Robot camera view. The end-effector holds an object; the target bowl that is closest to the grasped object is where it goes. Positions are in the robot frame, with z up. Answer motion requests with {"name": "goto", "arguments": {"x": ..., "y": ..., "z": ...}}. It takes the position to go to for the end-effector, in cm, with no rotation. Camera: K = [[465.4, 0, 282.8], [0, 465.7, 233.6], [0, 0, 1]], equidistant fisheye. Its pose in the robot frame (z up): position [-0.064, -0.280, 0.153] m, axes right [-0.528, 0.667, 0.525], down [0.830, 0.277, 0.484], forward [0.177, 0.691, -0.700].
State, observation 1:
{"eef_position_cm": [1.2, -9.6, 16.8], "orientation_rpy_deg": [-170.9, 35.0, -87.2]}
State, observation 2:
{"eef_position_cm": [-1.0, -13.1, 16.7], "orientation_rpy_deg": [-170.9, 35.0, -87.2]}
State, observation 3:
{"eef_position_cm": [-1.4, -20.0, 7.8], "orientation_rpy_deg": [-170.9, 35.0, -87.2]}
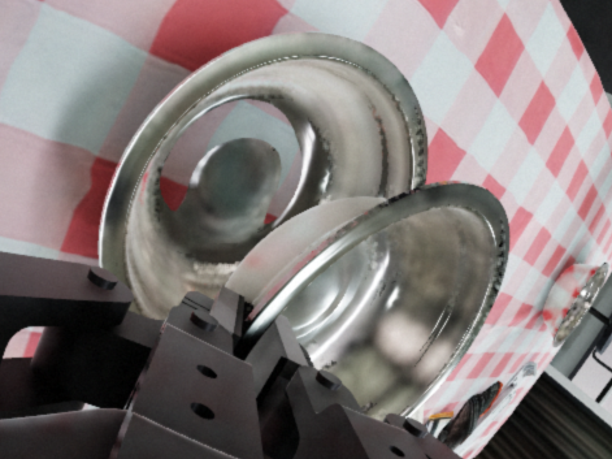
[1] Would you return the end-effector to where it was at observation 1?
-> {"name": "goto", "arguments": {"x": 1.2, "y": -9.6, "z": 16.8}}
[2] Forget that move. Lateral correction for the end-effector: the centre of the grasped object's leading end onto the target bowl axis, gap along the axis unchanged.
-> {"name": "goto", "arguments": {"x": -3.4, "y": -22.1, "z": 7.8}}
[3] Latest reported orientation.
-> [-170.9, 35.0, -87.2]
